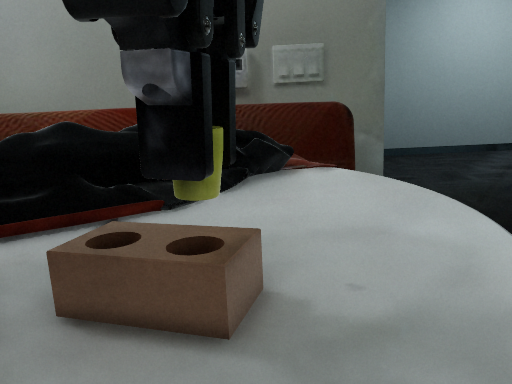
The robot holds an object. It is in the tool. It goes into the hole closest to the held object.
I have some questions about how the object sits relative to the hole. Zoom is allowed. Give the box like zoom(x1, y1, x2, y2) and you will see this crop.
zoom(150, 180, 270, 300)
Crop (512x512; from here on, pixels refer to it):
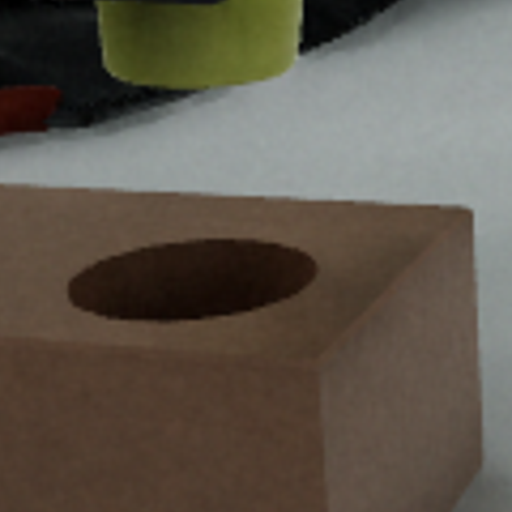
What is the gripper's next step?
Tilt the object's tail end 3.2° left, pivoting on its lower end. Shift the object 1.9 mm left and 4.5 mm closer to the camera. Then guide it straight in.
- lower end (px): [200, 67]
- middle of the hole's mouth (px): [193, 277]
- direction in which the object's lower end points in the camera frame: [-0.01, 0.97, 0.23]
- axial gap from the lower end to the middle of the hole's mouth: 16.4 mm
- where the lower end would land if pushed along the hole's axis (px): [215, 258]
